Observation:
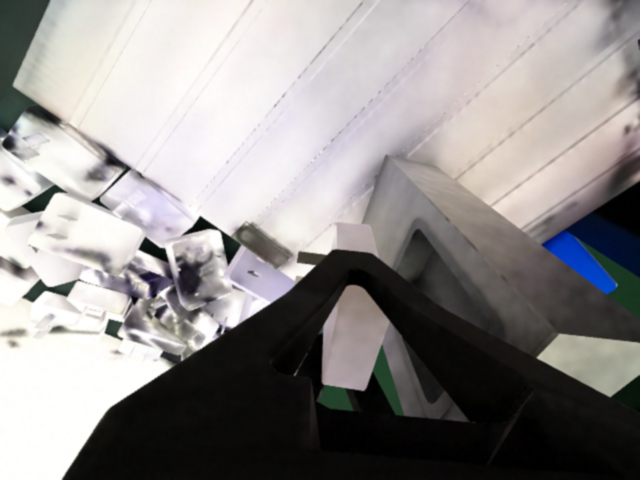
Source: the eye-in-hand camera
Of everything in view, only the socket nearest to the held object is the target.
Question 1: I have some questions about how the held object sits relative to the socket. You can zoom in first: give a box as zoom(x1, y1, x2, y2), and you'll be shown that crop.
zoom(230, 140, 570, 480)
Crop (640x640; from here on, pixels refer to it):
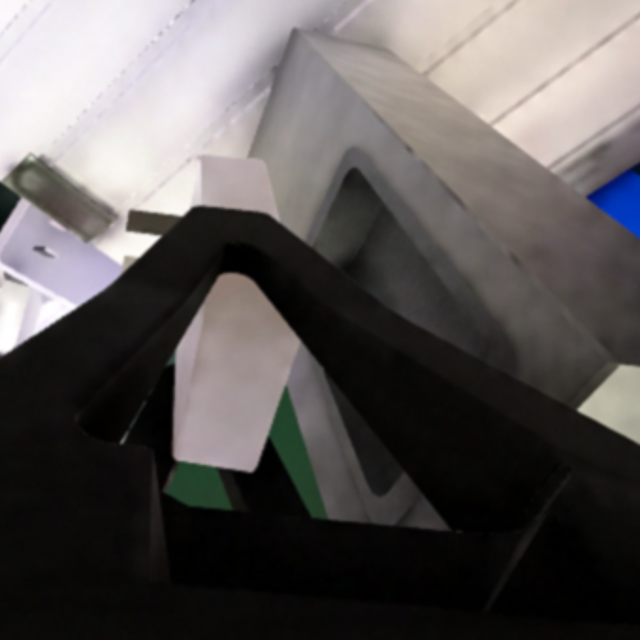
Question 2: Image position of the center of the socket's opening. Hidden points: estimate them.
(362, 312)
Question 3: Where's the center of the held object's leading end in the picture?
(259, 297)
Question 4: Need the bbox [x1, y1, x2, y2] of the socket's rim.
[291, 160, 496, 507]
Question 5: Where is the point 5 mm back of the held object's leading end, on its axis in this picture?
(234, 294)
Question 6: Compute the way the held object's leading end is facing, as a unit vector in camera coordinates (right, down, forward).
[0.99, 0.13, 0.03]
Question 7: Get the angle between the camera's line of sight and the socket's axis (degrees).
58
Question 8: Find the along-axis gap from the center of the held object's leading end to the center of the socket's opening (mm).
23.0
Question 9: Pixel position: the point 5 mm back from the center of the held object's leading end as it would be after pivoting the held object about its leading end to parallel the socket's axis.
(235, 294)
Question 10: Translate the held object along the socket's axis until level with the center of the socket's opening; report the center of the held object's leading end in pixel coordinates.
(362, 310)
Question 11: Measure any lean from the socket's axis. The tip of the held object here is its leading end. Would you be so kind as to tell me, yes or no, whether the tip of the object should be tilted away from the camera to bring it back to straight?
Yes
